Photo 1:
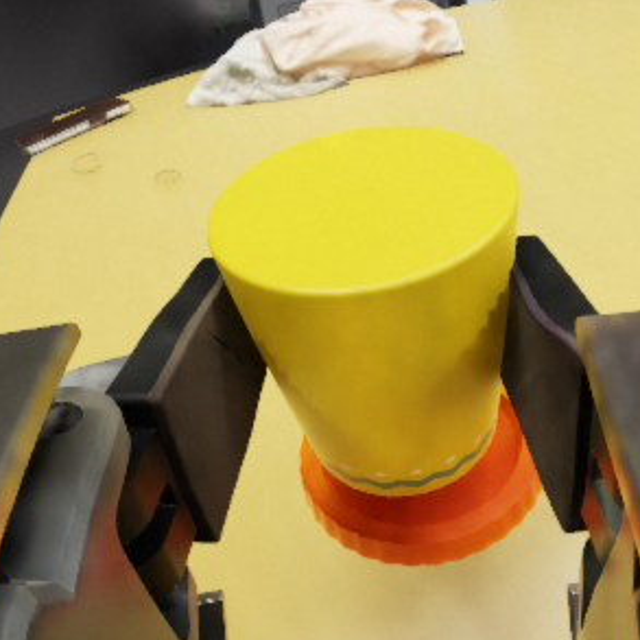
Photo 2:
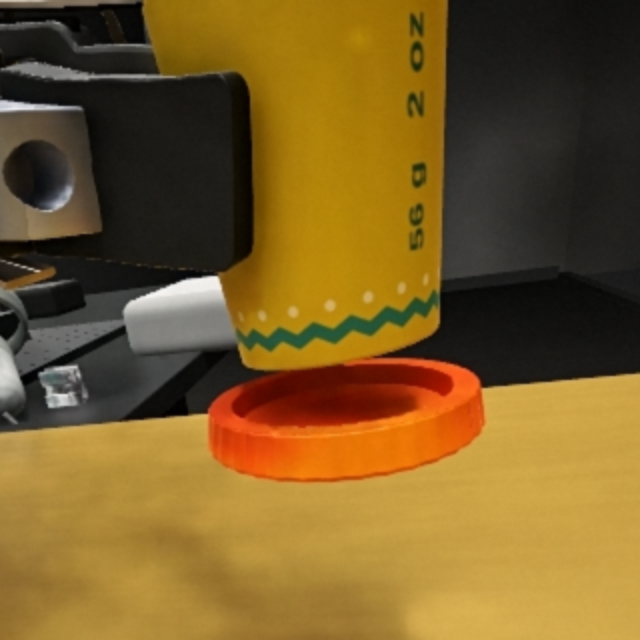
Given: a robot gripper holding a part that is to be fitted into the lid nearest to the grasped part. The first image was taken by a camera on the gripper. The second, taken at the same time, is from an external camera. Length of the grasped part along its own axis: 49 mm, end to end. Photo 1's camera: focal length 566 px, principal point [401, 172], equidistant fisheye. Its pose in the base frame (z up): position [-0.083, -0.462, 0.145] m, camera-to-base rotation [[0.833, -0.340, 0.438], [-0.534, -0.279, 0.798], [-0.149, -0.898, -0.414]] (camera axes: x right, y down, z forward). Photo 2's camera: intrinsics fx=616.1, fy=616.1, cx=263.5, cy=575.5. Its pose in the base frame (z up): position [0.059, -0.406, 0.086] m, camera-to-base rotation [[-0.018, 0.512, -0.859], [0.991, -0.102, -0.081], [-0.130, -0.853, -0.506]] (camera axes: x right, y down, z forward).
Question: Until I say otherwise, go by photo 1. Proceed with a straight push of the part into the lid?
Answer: Not yet. Swing the part's top 4° away from the camera, pivoting on its leading end. Shift the part 2.2 mm right. Then slide it straight in.
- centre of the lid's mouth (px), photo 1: [419, 438]
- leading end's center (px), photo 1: [402, 417]
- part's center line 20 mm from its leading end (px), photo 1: [388, 344]
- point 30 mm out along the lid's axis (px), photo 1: [394, 325]
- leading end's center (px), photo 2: [338, 342]
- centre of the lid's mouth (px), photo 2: [339, 390]
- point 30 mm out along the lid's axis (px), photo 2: [326, 196]
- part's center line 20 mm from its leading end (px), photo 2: [321, 214]
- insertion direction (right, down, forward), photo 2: [0.13, 0.85, 0.51]
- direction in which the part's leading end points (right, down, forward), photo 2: [0.19, 0.85, 0.49]
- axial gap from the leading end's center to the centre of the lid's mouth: 7.8 mm
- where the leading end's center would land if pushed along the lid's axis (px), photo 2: [341, 387]
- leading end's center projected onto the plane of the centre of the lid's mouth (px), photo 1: [408, 442]
